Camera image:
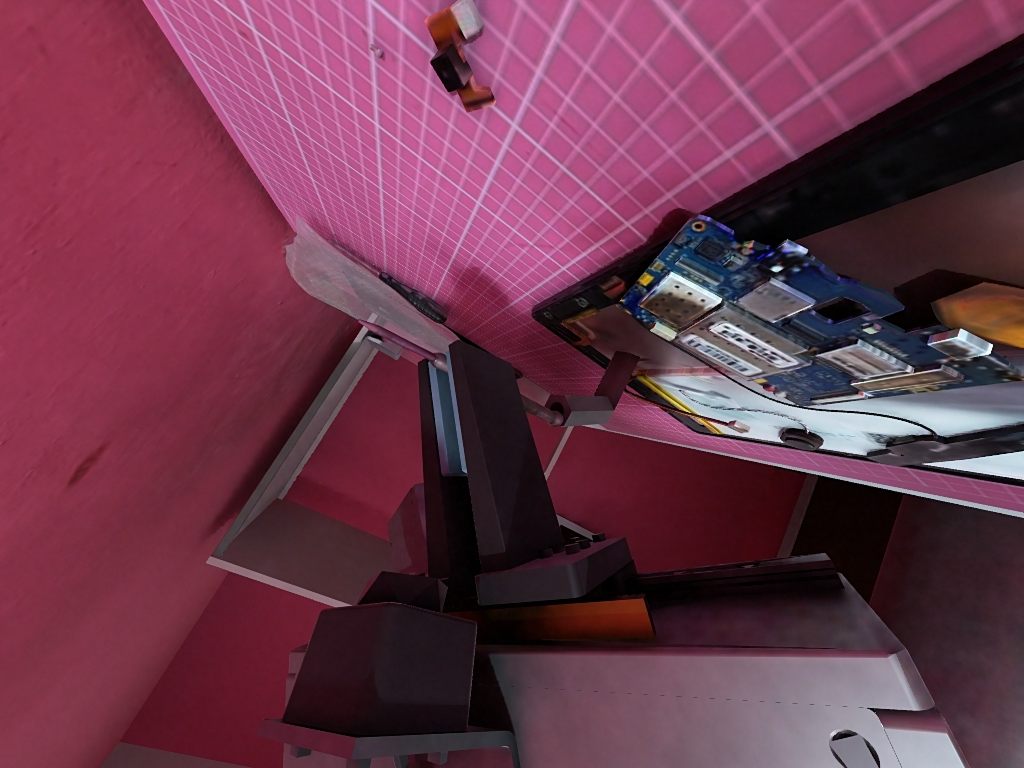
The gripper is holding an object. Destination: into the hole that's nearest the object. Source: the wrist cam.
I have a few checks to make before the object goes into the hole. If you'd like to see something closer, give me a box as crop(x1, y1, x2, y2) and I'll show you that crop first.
crop(490, 370, 590, 470)
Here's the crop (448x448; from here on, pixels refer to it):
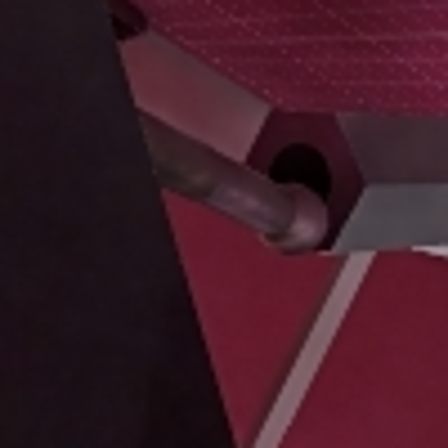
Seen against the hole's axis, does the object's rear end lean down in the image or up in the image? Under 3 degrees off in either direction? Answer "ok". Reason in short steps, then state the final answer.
Leading end at (300, 223)
20 mm back along its center line: (207, 176)
If it were straight, that would be at (184, 229)
The difference has a component of 51.9 px up in the image
At about 9.9 px/mm, that's 51.9 / 9.9 = 5.2 mm
Its rear end leans asin(5.2 / 20) = 15° that way, so its leading end points down in the image
Final answer: Up
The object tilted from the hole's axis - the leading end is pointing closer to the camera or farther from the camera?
Farther
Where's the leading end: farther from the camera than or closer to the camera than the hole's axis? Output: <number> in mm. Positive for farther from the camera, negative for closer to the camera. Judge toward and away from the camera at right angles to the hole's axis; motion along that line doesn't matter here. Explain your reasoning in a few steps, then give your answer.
Leading end at (300, 223), hole at (299, 180)
Gap along the axis ≈ 2.8 mm
Pushed straight in, it lands at (314, 222)
Its miss has a component of 13.3 px closer to the camera
Scale that way ≈ 7.29 px/mm
Offset = 13.3 / 7.29 = 1.8 mm
Final answer: -1.8
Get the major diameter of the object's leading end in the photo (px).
68
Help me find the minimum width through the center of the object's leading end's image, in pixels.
59
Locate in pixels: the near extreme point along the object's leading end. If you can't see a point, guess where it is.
(331, 223)
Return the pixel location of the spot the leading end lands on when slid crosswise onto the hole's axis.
(284, 180)
